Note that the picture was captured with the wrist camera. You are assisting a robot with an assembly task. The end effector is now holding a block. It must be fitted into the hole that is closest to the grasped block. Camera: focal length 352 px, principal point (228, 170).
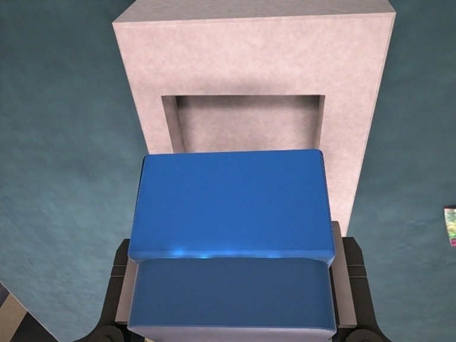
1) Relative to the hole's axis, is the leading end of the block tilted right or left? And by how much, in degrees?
7 degrees left

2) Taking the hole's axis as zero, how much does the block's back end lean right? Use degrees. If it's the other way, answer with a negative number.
7

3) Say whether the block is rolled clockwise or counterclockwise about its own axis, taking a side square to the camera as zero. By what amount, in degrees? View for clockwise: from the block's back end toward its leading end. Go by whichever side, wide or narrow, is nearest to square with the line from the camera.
4 degrees counterclockwise

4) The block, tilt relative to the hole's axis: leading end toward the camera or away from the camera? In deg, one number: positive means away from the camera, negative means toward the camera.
-16

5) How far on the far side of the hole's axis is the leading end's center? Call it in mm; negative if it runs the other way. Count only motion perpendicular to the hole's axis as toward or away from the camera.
-0.1

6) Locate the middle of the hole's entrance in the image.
(244, 159)

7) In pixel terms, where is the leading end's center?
(237, 194)

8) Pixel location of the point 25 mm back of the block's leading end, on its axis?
(236, 250)

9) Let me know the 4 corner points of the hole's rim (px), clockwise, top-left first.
(160, 95), (325, 94), (311, 211), (185, 205)

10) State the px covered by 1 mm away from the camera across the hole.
1.6

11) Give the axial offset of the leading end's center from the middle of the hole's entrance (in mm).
23.7

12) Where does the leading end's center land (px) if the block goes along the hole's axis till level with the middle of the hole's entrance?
(242, 158)

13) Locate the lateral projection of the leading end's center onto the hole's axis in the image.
(238, 194)
